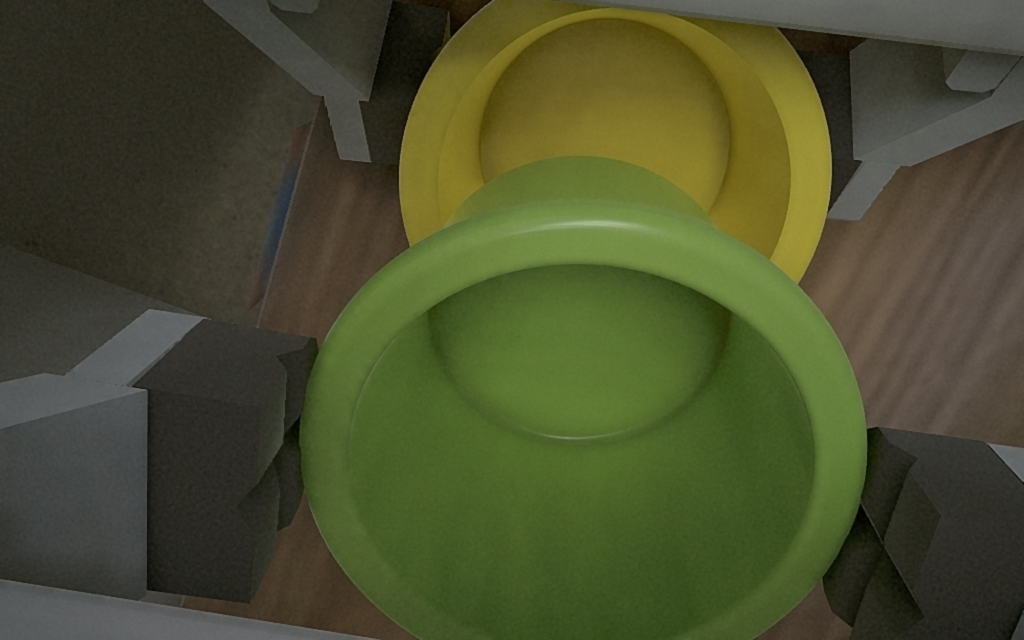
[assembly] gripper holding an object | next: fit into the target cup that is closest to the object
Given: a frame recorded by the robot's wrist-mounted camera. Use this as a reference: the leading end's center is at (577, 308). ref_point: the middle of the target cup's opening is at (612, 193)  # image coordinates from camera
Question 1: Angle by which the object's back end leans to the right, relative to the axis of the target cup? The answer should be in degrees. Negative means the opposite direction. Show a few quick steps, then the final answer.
Leading end at (577, 308)
30 mm back along its center line: (576, 438)
If it were straight, that would be at (577, 413)
The difference has a component of 3.0 px to the left
At about 10.5 px/mm, that's 3.0 / 10.5 = 0.3 mm
Its back end leans asin(0.3 / 30) = 1° that way, so its leading end points to the right
=> -1
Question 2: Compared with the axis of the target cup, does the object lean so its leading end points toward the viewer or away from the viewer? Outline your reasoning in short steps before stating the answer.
Leading end at (577, 308)
30 mm back along its center line: (576, 438)
If it were straight, that would be at (577, 413)
The difference has a component of 25.4 px away from the viewer
At about 9.44 px/mm, that's 25.4 / 9.44 = 2.7 mm
Its back end leans asin(2.7 / 30) = 5° that way, so its leading end points toward the viewer
=> toward
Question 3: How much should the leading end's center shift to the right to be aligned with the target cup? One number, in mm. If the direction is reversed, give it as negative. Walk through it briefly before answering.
Leading end at (577, 308), target cup at (612, 193)
Gap along the axis ≈ 5.8 mm
Pushed straight in, it lands at (577, 294)
Its miss has a component of 41.3 px to the left
Scale that way ≈ 7.78 px/mm
Offset = 41.3 / 7.78 = 5.3 mm
=> 5.3
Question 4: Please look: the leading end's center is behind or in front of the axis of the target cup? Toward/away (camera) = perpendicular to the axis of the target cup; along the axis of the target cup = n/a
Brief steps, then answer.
Leading end at (577, 308), target cup at (612, 193)
Gap along the axis ≈ 5.8 mm
Pushed straight in, it lands at (577, 294)
Its miss has a component of 97.3 px away from the viewer
Scale that way ≈ 7.49 px/mm
Offset = 97.3 / 7.49 = 13.0 mm
=> behind
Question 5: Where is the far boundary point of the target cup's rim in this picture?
(622, 356)
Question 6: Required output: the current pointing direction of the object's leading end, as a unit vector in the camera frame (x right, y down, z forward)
[0.07, -0.43, 0.90]
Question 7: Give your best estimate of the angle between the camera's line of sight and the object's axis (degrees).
24°
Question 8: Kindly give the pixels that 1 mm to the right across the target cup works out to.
8.0
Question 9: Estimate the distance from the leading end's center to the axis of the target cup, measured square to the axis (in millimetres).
14.0 mm
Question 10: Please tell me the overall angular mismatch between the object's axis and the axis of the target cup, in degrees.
5°
